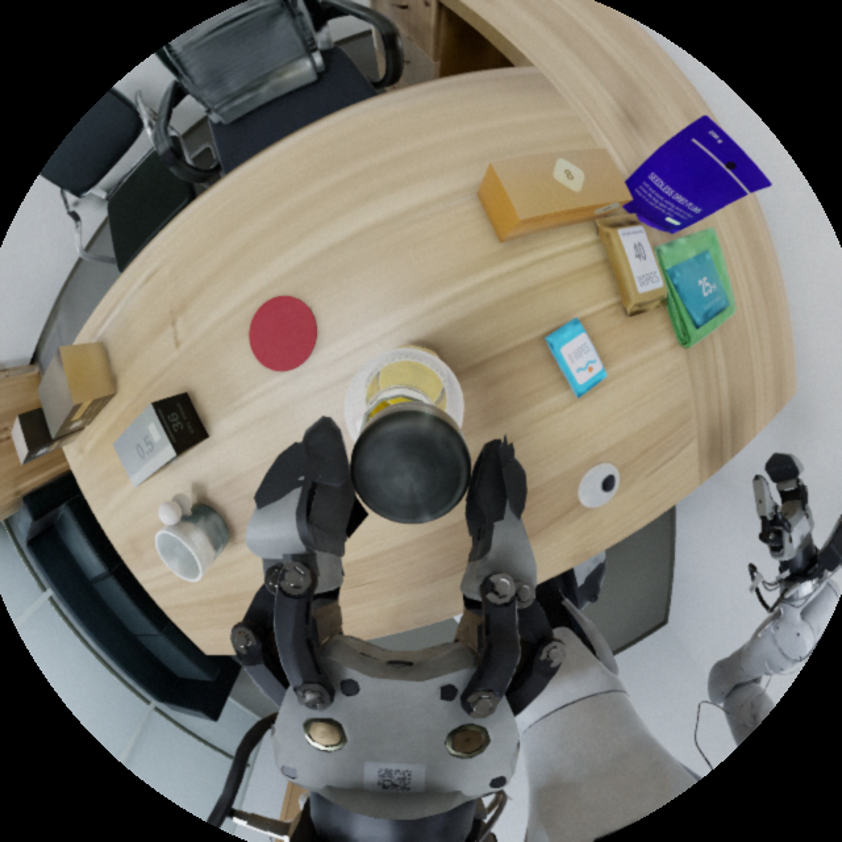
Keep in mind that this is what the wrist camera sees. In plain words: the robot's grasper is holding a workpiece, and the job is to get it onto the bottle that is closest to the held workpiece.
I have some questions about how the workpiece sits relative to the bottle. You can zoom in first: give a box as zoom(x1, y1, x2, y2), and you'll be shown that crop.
zoom(340, 330, 550, 540)
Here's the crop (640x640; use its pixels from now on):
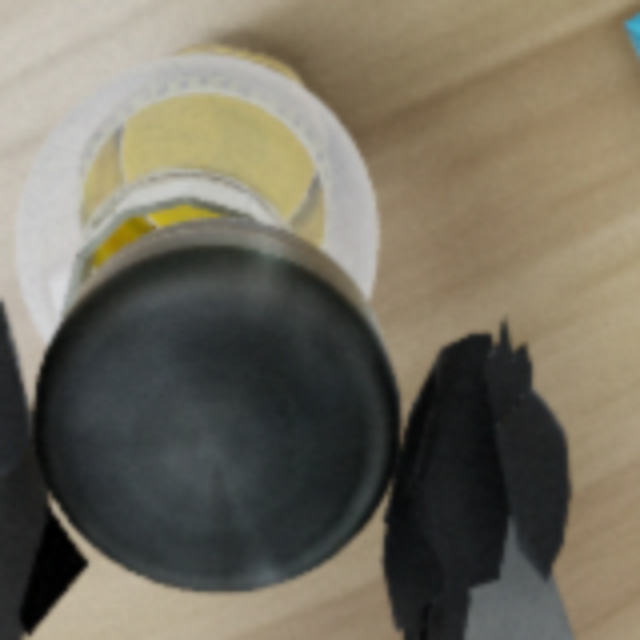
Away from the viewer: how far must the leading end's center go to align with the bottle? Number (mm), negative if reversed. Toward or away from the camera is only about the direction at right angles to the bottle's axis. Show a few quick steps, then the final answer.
Leading end at (221, 380), bottle at (184, 319)
Gap along the axis ≈ 18.3 mm
Pushed straight on, it lands at (224, 334)
Its miss has a component of 9.9 px away from the viewer
Scale that way ≈ 6.72 px/mm
Offset = 9.9 / 6.72 = 1.5 mm
Final answer: -1.5
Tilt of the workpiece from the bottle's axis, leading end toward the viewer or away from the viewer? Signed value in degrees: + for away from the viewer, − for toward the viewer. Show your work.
If it were straight, the workpiece would be seen about 21° from end-on
It's seen about 21° from end-on
Its rear end leans 21 - 21 = 0°
Final answer: 0
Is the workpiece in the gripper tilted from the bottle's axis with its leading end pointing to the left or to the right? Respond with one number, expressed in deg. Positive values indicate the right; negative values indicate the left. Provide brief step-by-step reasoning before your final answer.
Leading end at (221, 380)
10 mm back along its center line: (218, 411)
If it were straight, that would be at (219, 410)
The difference has a component of 1.2 px to the left
At about 8.7 px/mm, that's 1.2 / 8.7 = 0.1 mm
Its rear end leans asin(0.1 / 10) = 1° that way, so its leading end points to the right
Final answer: 1
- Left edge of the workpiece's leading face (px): (57, 356)
